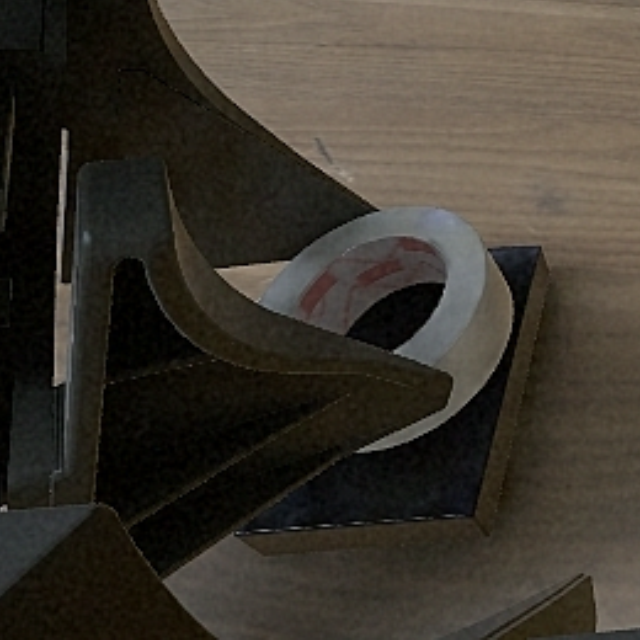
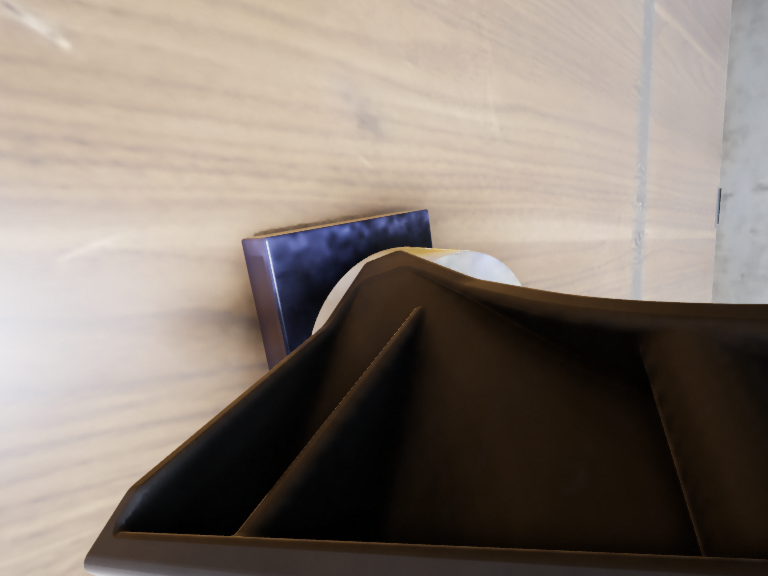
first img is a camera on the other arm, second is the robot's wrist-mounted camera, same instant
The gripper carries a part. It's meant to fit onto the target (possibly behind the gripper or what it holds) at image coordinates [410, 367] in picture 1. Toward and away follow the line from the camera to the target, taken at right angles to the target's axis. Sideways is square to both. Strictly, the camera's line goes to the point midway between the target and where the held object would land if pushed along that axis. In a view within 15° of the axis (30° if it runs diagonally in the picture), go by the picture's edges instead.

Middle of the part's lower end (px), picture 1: [406, 341]
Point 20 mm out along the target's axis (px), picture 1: [388, 336]
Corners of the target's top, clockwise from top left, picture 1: [361, 252], [541, 243], [473, 518], [228, 537]
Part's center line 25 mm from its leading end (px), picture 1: [374, 302]
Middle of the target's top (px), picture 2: [379, 353]
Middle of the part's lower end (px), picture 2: [399, 348]
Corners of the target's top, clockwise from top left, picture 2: [262, 236], [429, 207], [455, 431], [321, 522]
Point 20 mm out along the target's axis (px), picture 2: [419, 366]
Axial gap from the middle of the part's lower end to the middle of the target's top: 10 mm
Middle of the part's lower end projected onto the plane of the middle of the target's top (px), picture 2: [380, 343]
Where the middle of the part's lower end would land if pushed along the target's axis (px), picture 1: [417, 356]

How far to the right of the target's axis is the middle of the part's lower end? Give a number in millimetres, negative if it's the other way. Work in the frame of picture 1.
3

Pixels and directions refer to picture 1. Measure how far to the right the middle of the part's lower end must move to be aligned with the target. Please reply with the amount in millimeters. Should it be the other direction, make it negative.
-3

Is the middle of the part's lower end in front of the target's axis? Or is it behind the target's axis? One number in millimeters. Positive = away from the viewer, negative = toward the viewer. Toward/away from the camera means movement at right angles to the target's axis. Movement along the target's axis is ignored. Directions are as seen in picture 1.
2

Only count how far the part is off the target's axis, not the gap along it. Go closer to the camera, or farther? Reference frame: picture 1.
Closer.
